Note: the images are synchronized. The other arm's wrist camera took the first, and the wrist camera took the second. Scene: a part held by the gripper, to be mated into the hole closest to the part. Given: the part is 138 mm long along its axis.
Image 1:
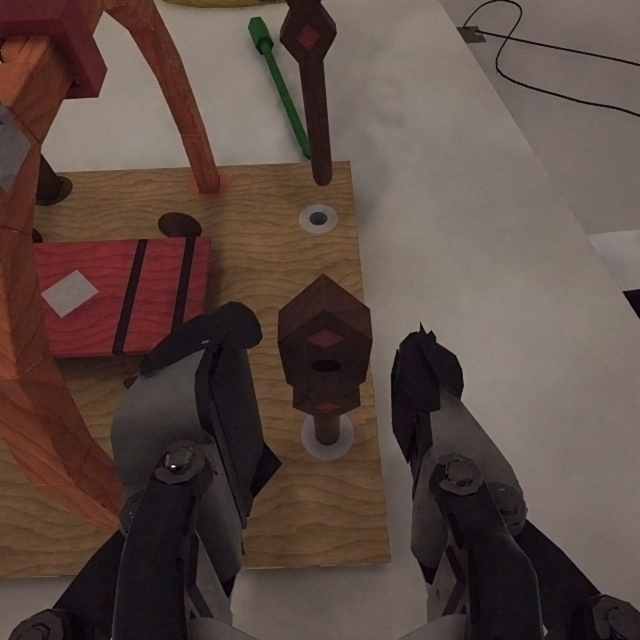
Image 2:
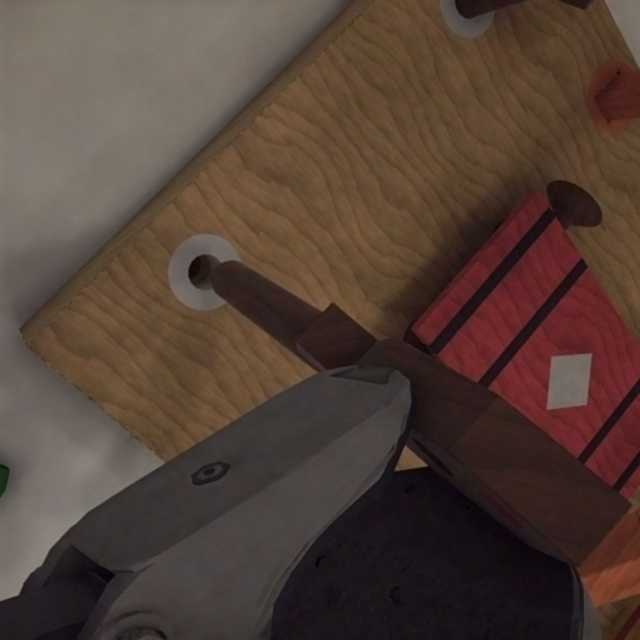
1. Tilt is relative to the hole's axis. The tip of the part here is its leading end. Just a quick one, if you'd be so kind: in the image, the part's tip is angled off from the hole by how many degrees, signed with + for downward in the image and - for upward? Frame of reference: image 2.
-6°
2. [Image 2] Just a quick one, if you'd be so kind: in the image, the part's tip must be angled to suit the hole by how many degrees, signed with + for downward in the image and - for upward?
+6°
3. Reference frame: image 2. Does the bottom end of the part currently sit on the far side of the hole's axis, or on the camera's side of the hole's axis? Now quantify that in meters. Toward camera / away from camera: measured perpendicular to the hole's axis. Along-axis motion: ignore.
0.0035 m to the camera's side
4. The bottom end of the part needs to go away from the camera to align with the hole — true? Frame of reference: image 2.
Yes
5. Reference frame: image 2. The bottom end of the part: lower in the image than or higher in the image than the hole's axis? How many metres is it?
0.0008 m higher
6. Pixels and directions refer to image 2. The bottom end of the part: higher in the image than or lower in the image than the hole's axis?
Higher
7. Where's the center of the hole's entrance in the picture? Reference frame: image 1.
(318, 218)
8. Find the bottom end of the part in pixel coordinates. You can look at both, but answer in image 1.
(323, 181)
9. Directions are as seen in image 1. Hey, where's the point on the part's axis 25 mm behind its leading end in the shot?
(319, 140)
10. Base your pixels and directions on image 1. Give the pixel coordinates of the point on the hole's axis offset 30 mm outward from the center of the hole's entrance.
(317, 179)
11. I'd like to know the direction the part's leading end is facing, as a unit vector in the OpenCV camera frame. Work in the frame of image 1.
[0.09, 0.57, 0.82]
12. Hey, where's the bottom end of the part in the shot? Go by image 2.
(226, 276)
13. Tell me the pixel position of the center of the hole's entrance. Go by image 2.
(205, 272)
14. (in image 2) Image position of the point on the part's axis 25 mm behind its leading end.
(258, 298)
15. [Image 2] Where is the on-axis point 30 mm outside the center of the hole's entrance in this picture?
(238, 284)
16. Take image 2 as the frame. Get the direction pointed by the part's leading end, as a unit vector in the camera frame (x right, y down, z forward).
[-0.43, -0.27, 0.86]
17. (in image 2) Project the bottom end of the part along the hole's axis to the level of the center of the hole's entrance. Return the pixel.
(196, 266)
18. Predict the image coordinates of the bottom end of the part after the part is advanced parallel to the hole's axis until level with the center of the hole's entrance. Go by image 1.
(324, 217)
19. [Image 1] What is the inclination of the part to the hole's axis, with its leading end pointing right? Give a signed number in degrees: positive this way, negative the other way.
4
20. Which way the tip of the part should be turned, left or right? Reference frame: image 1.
It should be turned to the left.
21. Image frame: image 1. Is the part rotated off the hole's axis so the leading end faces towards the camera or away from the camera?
Towards
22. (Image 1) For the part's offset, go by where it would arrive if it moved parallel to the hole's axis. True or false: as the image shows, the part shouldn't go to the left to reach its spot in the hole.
False
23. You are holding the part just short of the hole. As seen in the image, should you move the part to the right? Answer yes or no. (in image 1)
No
